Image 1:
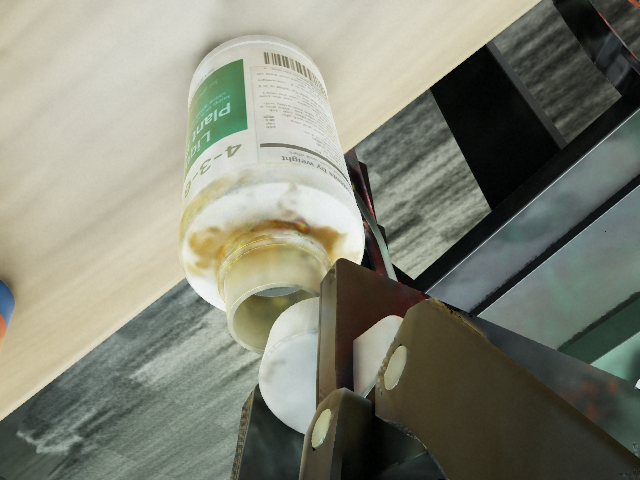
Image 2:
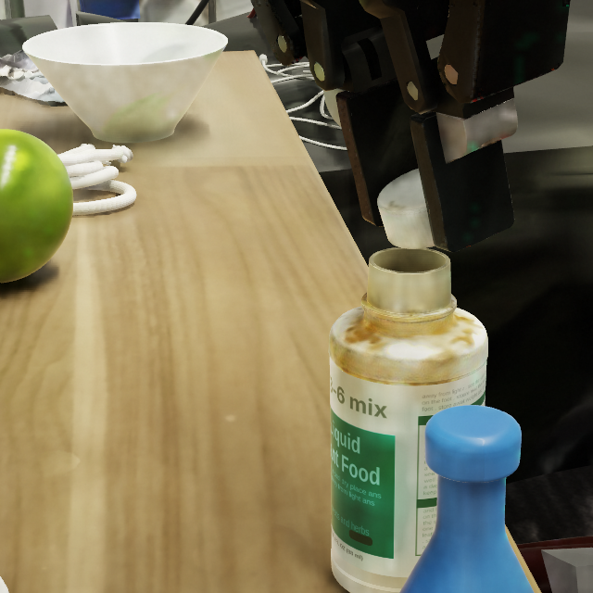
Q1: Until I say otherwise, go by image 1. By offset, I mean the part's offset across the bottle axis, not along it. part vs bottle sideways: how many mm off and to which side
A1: 10 mm, right
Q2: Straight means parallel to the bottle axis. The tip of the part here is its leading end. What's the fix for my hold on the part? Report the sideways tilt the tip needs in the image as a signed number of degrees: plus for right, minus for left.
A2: -14°
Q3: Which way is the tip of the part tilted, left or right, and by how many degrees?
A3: Right, 14 degrees
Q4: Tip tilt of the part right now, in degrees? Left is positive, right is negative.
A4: -14°
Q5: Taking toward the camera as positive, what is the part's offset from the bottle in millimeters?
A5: -3 mm
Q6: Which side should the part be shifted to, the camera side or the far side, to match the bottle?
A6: The camera side, 3 mm.
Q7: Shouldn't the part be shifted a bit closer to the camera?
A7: Yes
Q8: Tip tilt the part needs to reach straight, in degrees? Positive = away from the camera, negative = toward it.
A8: -13°
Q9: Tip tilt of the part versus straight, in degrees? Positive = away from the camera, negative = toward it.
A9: +13°
